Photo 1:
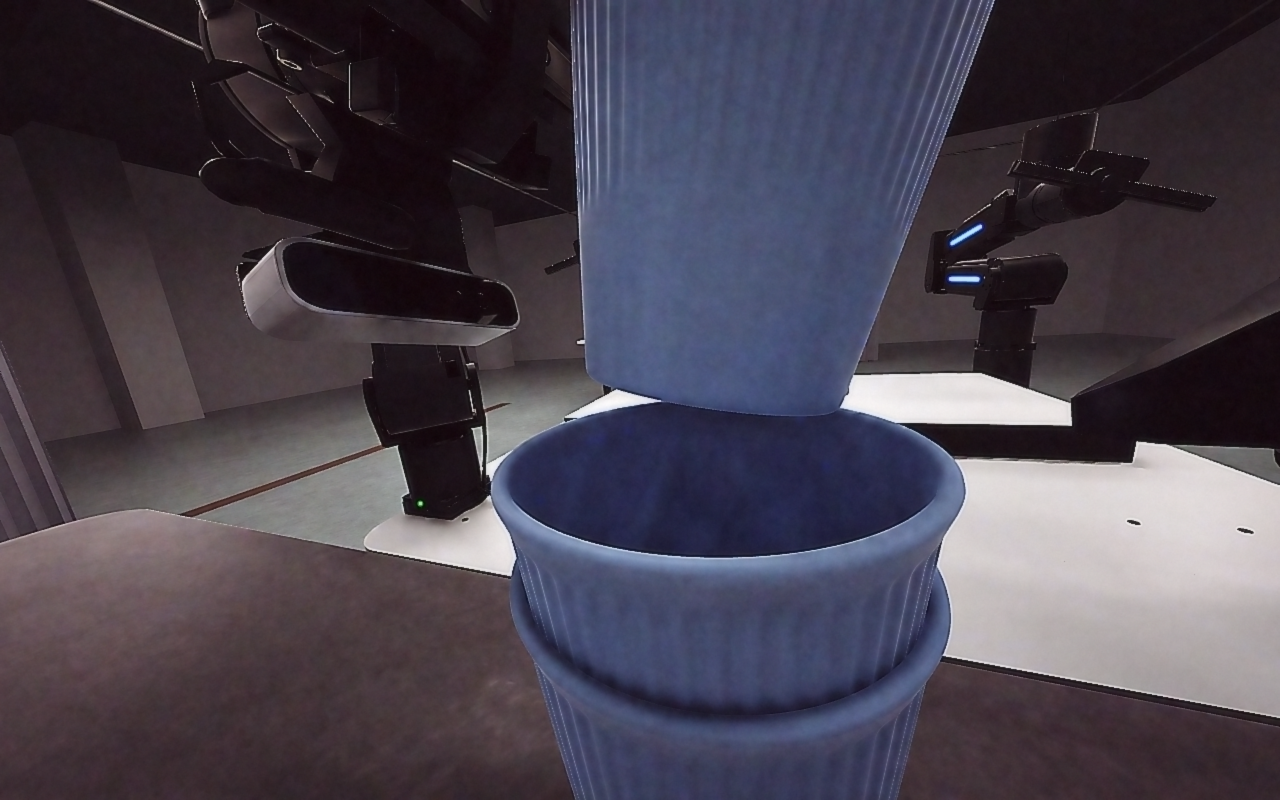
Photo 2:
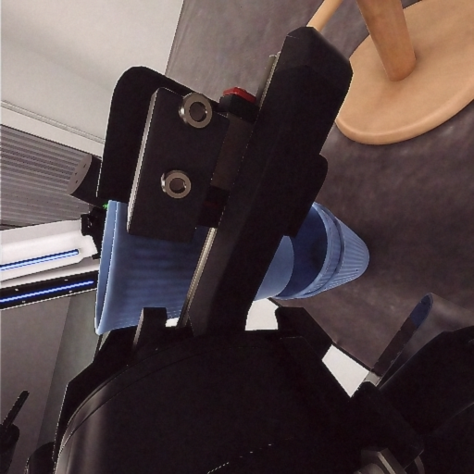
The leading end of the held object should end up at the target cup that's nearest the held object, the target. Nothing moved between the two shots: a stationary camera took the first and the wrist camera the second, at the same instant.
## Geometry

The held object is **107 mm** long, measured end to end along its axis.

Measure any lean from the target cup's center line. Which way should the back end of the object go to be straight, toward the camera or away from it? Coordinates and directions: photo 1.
Toward the camera, by 2°.
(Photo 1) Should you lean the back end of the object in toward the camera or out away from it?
toward
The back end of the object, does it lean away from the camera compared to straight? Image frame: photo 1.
Yes
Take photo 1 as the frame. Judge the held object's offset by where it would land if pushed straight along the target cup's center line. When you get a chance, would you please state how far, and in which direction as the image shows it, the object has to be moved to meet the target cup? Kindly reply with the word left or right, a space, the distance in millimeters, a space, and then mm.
left 1.4 mm
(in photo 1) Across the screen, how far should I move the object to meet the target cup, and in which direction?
1.4 mm to the left
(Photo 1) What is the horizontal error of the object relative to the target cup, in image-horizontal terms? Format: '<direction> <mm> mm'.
right 1.4 mm
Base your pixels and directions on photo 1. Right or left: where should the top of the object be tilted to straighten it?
left
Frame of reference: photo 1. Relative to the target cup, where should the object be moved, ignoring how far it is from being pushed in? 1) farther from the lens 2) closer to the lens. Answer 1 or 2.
2
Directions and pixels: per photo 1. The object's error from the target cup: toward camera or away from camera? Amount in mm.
Away from camera, 12.5 mm.
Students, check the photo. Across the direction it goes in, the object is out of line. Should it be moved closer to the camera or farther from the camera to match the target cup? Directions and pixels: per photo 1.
Closer
